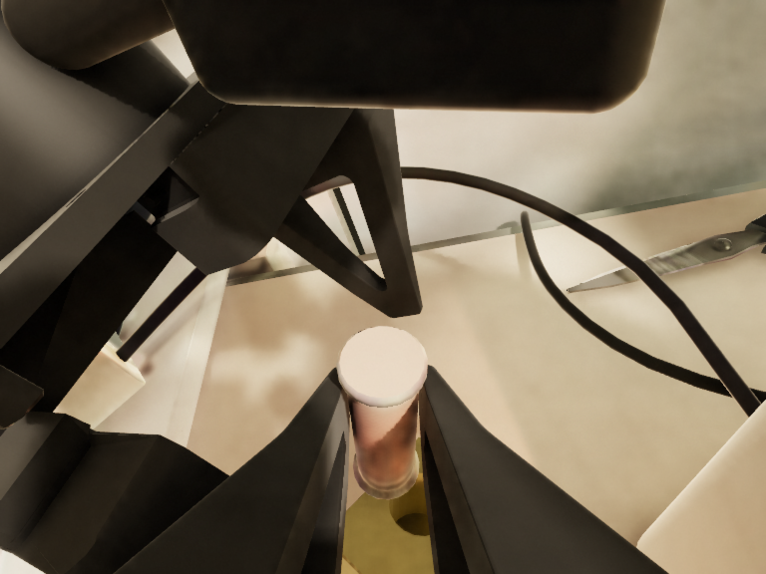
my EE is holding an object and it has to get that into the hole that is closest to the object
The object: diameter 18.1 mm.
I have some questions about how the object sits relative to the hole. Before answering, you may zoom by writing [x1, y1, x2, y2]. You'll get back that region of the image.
[220, 134, 660, 574]
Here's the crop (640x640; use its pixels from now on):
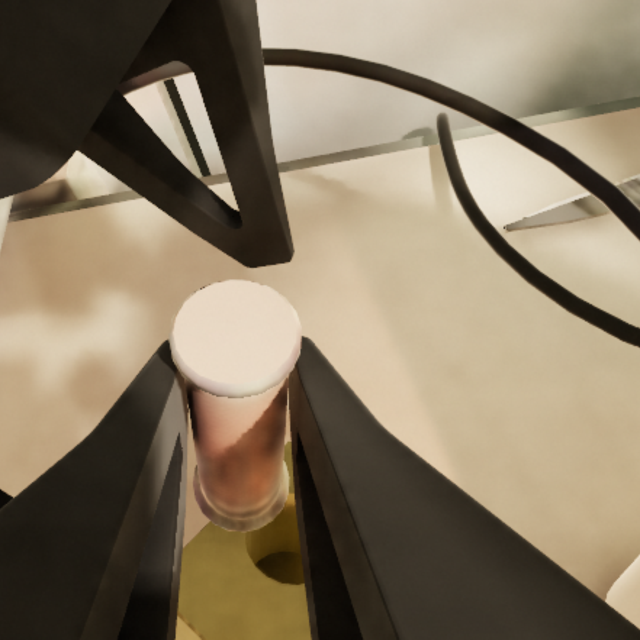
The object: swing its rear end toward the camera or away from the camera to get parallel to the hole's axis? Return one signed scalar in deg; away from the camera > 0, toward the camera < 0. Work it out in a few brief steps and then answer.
Leading end at [241, 484]
50 mm back along its center line: [235, 340]
If it were straight, that would be at [241, 296]
The difference has a component of 40.6 px toward the camera
At about 5.06 px/mm, that's 40.6 / 5.06 = 8.0 mm
Its rear end leans asin(8.0 / 50) = 9° that way, so its leading end points away from the camera
Final answer: 9
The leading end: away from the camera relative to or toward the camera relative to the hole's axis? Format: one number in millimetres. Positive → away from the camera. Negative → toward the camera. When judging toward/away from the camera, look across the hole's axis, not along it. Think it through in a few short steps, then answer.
Leading end at [241, 484], hole at [292, 536]
Gap along the axis ≈ 24.9 mm
Pushed straight in, it lands at [241, 549]
Its miss has a component of 16.2 px toward the camera
Scale that way ≈ 4.52 px/mm
Offset = 16.2 / 4.52 = 3.6 mm
Final answer: -3.6
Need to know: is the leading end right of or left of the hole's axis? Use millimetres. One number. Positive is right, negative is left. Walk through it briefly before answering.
Leading end at [241, 484], hole at [292, 536]
Gap along the axis ≈ 24.9 mm
Pushed straight in, it lands at [241, 549]
Its miss has a component of 50.2 px left
Scale that way ≈ 4.68 px/mm
Offset = 50.2 / 4.68 = 10.7 mm
Final answer: -10.7
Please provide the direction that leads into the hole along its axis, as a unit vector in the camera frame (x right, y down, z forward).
[0.00, 0.78, 0.62]
